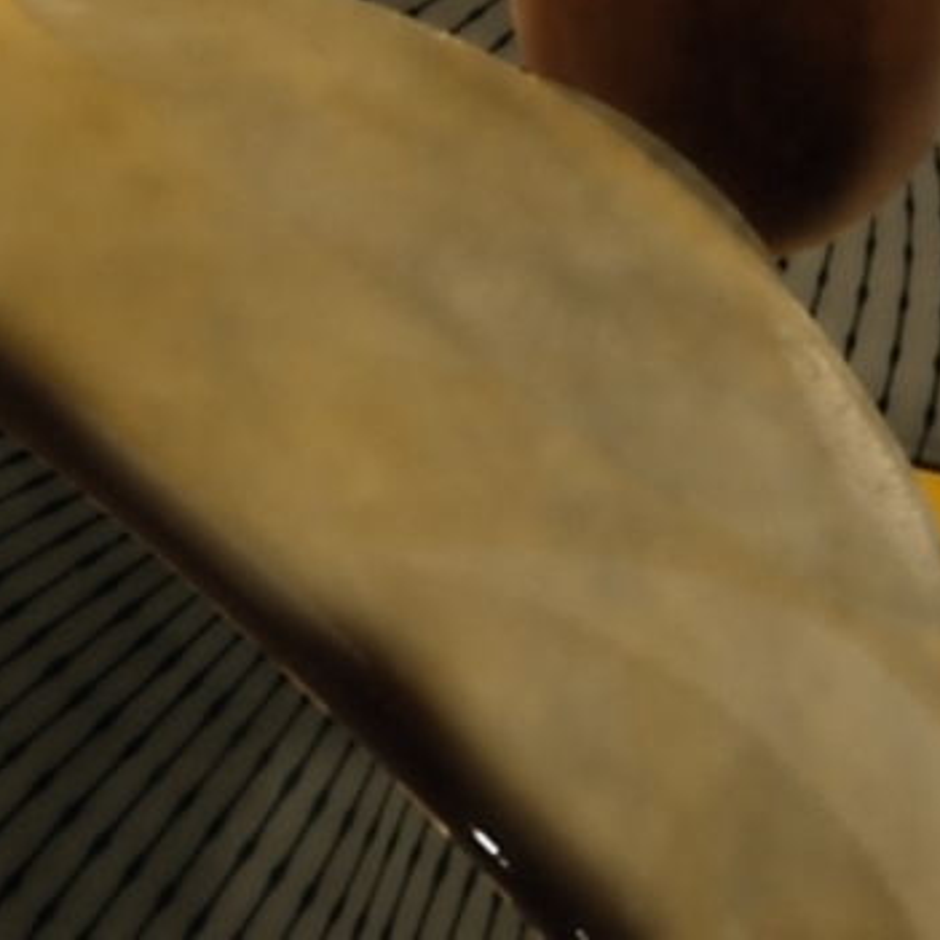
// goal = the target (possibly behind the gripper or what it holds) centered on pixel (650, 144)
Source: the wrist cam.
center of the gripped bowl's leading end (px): (551, 300)
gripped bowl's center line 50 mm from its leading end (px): (175, 824)
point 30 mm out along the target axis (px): (492, 434)
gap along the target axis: 15.7 mm
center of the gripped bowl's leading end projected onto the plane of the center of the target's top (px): (629, 159)
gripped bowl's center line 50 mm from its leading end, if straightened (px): (218, 904)

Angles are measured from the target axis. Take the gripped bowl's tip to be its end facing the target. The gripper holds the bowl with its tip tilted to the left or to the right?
The tip is tilted to the right.

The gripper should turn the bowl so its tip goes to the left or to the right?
So the tip goes to the left.

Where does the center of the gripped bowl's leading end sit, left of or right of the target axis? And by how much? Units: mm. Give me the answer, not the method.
left, 1.0 mm

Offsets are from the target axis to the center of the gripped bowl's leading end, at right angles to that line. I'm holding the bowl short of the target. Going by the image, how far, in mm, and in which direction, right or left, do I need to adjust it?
1.0 mm, right

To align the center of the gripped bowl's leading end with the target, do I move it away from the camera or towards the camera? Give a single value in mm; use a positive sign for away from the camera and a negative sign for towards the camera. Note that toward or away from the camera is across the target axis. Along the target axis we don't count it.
-3.5

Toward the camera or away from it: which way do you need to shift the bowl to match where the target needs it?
Toward

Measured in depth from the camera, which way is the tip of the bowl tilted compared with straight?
Away from the camera
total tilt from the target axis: 11°
